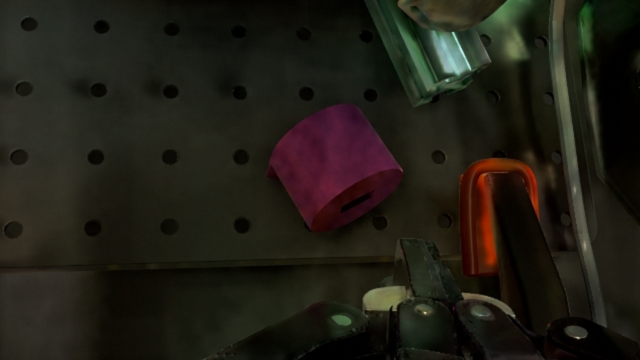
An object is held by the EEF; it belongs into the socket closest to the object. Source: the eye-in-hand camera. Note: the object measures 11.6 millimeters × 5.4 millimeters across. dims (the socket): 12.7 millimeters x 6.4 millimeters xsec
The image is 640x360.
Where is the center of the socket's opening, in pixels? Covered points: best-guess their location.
(357, 201)
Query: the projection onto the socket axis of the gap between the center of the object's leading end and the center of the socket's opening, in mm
27
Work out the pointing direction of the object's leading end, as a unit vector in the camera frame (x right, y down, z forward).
[-0.44, -0.70, 0.57]
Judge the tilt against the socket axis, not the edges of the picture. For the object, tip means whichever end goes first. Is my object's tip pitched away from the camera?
Yes.
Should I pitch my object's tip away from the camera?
No.
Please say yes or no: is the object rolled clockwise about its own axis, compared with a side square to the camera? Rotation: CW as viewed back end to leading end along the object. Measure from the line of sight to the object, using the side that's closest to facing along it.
yes
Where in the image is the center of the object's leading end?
(389, 279)
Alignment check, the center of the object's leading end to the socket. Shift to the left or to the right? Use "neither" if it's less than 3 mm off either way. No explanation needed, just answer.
right
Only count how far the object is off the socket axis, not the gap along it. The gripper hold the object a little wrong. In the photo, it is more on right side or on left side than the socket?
Left side
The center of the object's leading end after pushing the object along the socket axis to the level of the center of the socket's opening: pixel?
(343, 207)
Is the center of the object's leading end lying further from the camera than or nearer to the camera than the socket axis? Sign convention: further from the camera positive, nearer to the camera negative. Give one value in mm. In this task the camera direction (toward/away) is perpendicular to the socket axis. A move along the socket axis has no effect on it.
-2
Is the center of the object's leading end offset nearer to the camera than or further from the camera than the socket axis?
nearer
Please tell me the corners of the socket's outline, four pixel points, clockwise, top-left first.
(341, 206), (375, 189), (372, 197), (339, 214)
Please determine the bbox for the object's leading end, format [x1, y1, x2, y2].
[374, 269, 404, 289]
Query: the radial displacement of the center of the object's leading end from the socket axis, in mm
5
